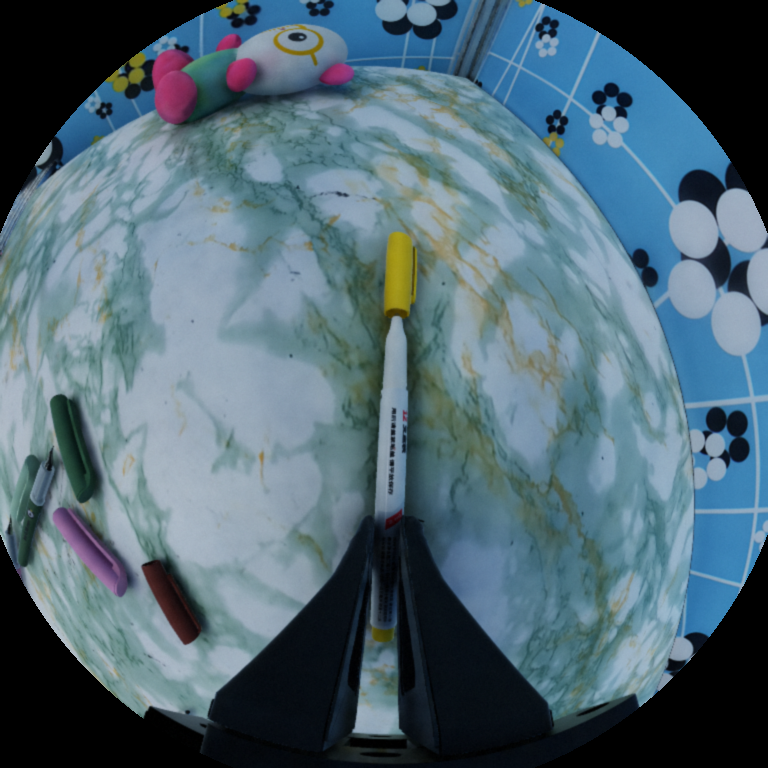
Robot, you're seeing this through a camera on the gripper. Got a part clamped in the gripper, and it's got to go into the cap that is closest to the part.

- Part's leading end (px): (397, 313)
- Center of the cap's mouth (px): (396, 314)
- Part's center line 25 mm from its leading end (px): (395, 371)
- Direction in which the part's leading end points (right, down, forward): [0.04, -0.97, 0.25]
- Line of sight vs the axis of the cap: 63.2°
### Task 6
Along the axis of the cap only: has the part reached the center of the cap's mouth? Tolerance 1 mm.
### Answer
Yes
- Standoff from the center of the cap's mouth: 0.6 mm
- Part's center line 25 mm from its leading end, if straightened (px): (394, 371)
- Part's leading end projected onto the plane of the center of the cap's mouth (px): (397, 311)
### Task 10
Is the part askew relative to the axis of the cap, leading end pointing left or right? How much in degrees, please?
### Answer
1.0° left
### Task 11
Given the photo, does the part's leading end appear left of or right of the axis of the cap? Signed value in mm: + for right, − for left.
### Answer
0.1
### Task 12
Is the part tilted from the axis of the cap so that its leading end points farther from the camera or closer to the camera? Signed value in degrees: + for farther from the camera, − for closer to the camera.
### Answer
2.1
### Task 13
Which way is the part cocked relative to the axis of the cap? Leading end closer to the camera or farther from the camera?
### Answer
Farther
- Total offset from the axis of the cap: 2.0 mm
